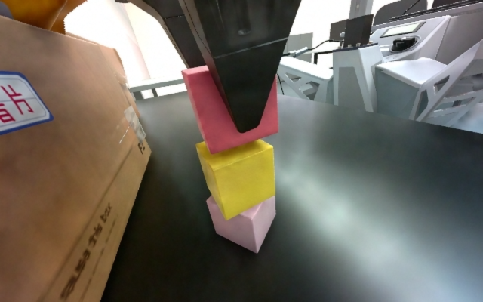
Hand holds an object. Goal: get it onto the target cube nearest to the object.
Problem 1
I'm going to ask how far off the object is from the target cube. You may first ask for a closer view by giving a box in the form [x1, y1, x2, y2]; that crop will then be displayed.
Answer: [150, 70, 290, 210]
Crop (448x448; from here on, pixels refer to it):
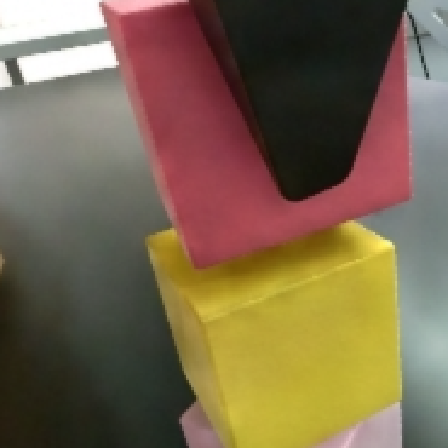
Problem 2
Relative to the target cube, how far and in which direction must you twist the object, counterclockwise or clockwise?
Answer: Twist it 6.7° counterclockwise.
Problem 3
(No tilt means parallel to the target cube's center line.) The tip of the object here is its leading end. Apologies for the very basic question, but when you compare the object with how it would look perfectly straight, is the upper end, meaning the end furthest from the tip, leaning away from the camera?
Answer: No
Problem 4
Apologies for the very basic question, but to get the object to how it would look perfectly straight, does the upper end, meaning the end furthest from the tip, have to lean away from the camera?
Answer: Yes
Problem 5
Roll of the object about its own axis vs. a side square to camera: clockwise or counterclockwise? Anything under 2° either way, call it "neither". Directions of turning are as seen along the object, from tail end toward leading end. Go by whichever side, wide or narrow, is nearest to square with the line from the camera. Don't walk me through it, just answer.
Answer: Counterclockwise
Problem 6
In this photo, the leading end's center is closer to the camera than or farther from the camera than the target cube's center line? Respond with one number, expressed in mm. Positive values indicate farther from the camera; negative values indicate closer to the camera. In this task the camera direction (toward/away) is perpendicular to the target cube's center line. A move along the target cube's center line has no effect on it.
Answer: 2.6
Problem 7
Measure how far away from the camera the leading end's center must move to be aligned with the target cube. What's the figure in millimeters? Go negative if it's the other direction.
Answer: -2.6
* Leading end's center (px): x=272, y=198
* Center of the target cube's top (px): x=259, y=239
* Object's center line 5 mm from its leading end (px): x=267, y=172
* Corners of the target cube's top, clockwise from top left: x=141, y=236, x=298, y=186, x=398, y=242, x=198, y=320
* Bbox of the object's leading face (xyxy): [157, 144, 414, 277]
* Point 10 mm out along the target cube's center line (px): x=249, y=187
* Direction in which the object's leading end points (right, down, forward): [0.15, 0.84, 0.53]
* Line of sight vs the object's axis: 65.1°
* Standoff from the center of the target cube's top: 6.3 mm
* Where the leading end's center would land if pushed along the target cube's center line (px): x=277, y=229
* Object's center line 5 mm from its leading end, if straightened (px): x=268, y=171
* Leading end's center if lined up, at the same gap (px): x=253, y=207
